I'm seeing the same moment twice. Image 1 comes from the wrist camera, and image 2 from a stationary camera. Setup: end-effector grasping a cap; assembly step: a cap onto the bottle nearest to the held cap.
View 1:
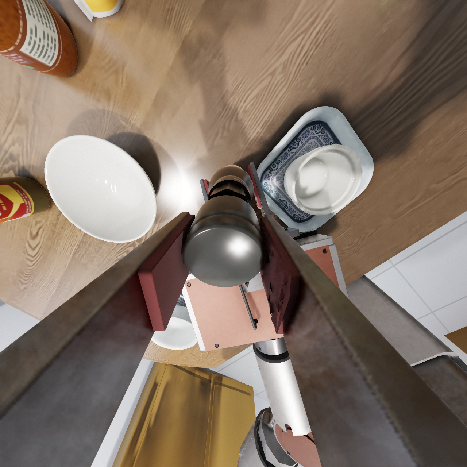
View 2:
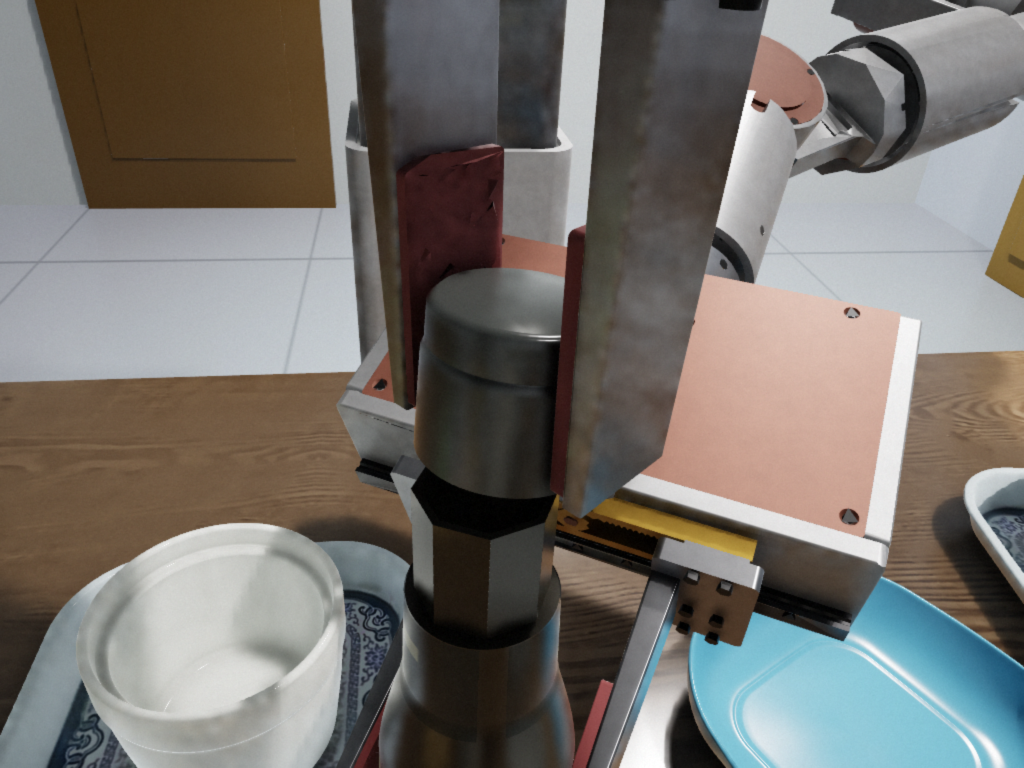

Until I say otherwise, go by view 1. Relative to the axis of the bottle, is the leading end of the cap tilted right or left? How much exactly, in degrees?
left, 1 degree
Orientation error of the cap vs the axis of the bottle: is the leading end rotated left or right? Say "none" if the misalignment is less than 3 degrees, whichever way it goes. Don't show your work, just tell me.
none
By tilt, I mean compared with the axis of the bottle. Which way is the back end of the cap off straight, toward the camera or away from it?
Away from the camera, by 7°.
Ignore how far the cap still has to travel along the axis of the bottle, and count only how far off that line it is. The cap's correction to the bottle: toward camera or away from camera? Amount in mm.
Toward camera, 4.3 mm.
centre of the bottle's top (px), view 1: (227, 213)
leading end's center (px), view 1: (226, 225)
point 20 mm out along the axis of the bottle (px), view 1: (225, 227)
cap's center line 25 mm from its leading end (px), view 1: (224, 258)
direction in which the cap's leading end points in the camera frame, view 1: [0.00, -0.52, 0.85]
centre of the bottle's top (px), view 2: (485, 487)
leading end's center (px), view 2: (504, 444)
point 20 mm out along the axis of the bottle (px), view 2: (488, 390)
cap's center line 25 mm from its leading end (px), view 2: (522, 309)
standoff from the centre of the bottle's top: 7.0 mm
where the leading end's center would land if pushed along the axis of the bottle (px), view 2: (503, 476)
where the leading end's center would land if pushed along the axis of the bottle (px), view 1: (227, 220)
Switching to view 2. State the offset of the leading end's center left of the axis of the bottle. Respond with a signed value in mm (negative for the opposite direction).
-3.0
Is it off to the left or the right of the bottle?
right
